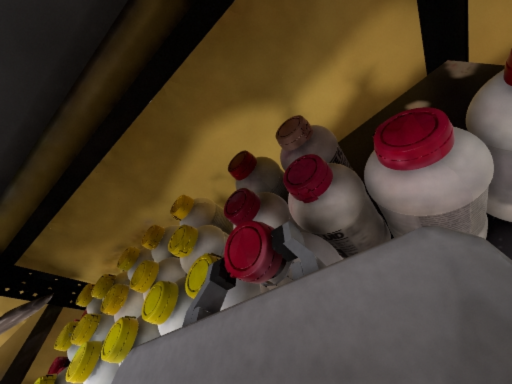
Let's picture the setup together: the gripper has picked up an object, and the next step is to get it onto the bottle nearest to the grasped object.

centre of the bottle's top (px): (270, 257)
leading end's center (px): (258, 253)
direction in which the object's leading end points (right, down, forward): [0.60, 0.41, 0.68]
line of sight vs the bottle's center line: 42 degrees
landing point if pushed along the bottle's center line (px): (263, 256)
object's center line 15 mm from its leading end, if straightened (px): (245, 245)
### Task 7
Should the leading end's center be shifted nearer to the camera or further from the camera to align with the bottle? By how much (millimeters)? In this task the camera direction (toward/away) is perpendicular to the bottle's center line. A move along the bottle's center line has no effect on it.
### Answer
nearer, 6.8 mm
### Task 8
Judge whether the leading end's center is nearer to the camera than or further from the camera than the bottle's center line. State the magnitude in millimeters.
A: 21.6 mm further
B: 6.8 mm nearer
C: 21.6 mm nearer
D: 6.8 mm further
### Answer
D
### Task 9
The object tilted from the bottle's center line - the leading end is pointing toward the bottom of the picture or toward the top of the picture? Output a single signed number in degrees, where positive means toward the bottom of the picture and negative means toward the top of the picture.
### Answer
-7
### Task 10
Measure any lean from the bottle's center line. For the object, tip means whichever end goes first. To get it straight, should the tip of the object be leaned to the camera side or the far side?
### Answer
Lean it 7° to the camera side.
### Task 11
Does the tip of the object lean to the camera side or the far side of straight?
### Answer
It leans to the far side, by 7°.
